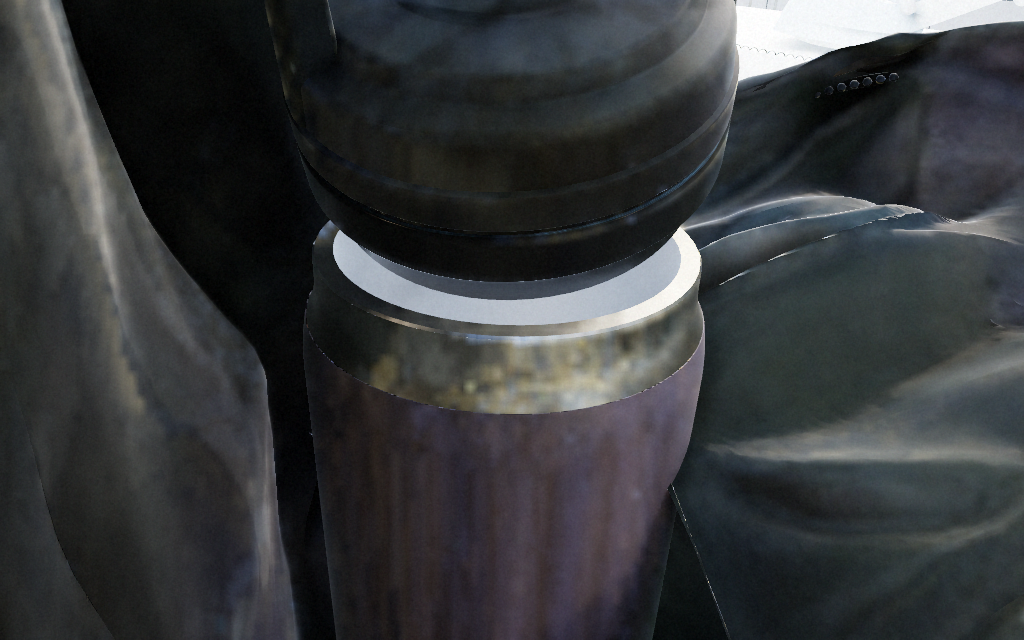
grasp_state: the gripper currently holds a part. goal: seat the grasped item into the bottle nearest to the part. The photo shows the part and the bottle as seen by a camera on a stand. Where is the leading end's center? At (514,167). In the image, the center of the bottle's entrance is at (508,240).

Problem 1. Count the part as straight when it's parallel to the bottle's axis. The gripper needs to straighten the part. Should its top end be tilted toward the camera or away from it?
away

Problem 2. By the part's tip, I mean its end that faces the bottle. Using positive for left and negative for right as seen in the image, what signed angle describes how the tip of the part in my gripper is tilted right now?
-4°

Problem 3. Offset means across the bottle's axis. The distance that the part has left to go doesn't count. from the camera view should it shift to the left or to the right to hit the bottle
to the left

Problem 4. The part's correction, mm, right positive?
-0.7 mm

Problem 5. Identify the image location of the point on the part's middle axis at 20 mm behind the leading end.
(509,76)

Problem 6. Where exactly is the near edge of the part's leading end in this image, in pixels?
(515,300)

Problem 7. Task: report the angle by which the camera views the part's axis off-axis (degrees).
52

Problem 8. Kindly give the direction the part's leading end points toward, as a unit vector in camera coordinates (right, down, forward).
[0.04, 0.64, 0.76]

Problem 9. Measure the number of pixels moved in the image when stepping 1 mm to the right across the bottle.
4.9

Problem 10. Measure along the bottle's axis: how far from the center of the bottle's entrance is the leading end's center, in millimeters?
15.5 mm

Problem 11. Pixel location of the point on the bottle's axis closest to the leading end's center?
(510,167)

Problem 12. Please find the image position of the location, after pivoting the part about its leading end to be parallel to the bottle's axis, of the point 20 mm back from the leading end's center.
(518,60)

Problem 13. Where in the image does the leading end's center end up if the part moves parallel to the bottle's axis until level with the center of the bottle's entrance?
(511,240)

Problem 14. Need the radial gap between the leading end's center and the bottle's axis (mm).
0.8
